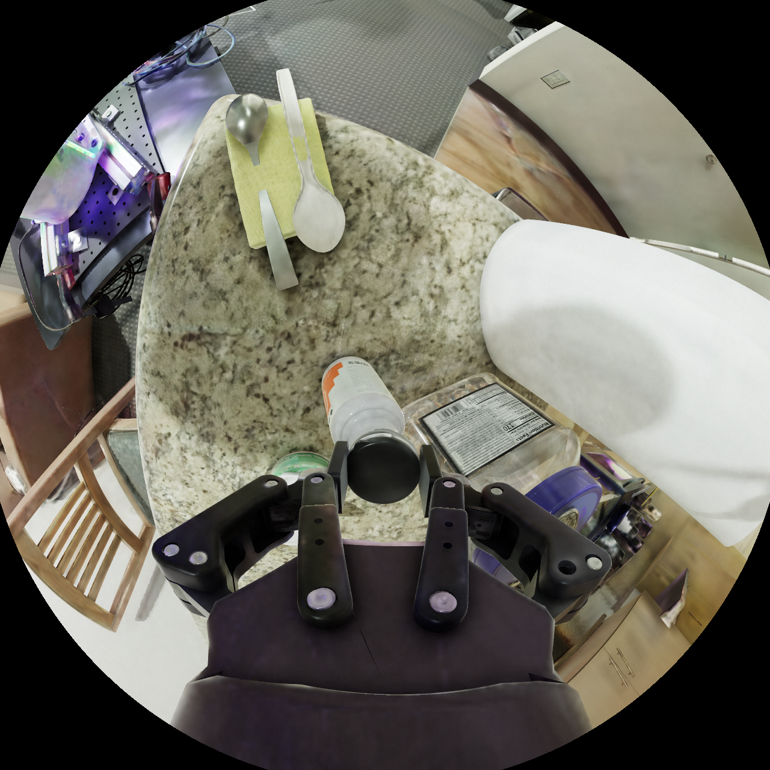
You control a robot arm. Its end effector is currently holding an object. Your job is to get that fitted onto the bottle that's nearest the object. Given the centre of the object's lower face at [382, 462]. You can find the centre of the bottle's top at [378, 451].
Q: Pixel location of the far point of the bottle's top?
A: [386, 468]
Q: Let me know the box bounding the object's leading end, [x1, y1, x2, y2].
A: [347, 429, 418, 491]
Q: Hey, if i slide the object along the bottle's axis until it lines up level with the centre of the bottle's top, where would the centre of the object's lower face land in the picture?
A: [378, 451]
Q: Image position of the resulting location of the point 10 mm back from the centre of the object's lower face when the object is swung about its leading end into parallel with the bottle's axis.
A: [387, 473]
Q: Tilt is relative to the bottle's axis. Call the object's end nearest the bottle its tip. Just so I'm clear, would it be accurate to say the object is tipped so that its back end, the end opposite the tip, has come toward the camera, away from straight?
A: Yes
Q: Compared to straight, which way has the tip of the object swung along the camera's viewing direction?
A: Away from the camera
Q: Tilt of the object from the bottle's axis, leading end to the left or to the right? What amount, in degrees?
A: 12° right
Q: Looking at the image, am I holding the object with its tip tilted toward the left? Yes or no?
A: No
